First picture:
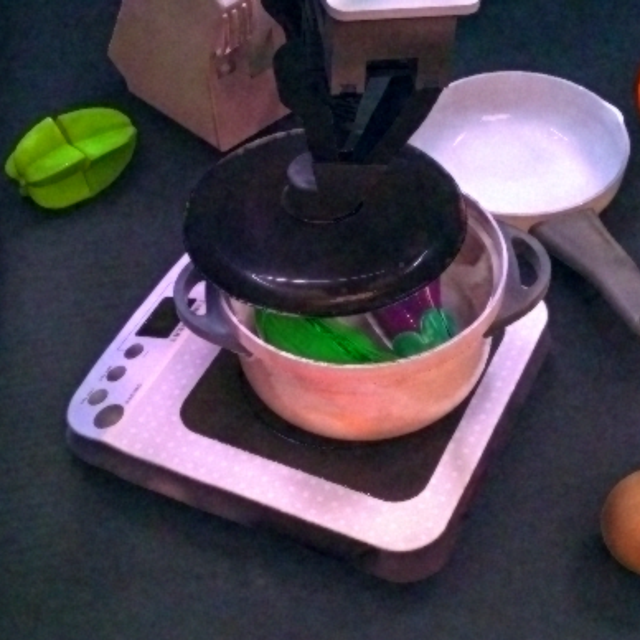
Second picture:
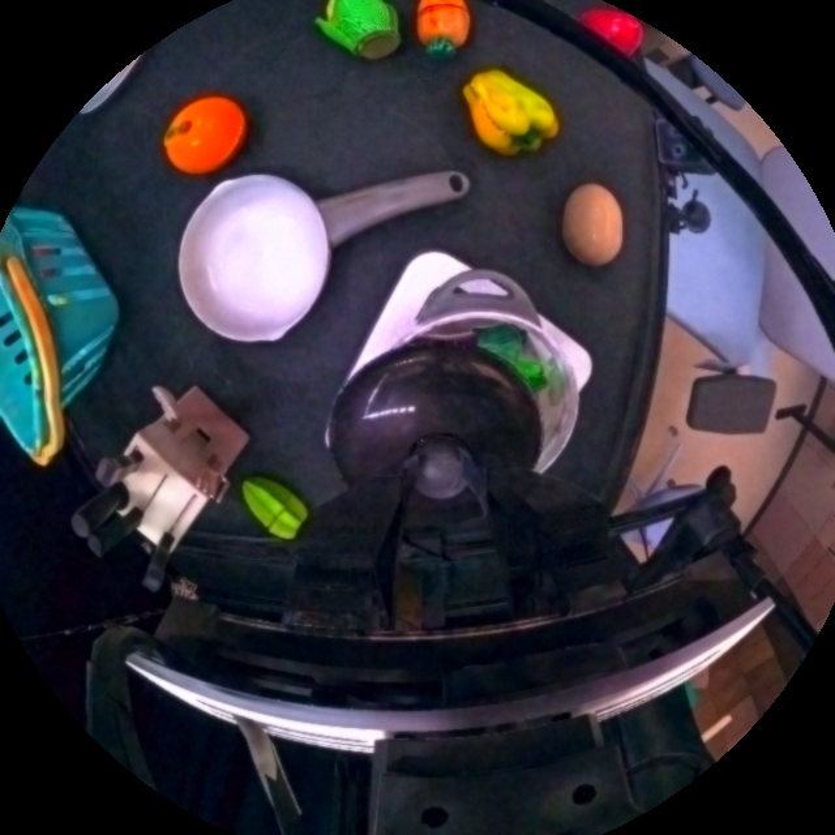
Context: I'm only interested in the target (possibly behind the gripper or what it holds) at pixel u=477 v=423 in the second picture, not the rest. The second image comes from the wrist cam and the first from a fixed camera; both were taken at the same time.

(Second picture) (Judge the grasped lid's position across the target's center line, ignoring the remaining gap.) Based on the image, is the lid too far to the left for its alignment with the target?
Yes
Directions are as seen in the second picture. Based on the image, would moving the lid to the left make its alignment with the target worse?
Yes
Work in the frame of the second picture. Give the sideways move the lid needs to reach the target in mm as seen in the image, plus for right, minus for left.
+23 mm
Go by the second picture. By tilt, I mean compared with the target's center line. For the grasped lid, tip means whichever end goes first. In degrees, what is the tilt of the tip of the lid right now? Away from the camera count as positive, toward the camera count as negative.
+2°
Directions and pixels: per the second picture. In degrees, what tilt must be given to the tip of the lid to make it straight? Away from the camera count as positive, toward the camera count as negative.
-2°
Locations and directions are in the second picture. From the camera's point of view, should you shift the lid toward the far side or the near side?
The near side
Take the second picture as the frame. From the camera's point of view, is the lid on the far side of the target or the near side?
The far side
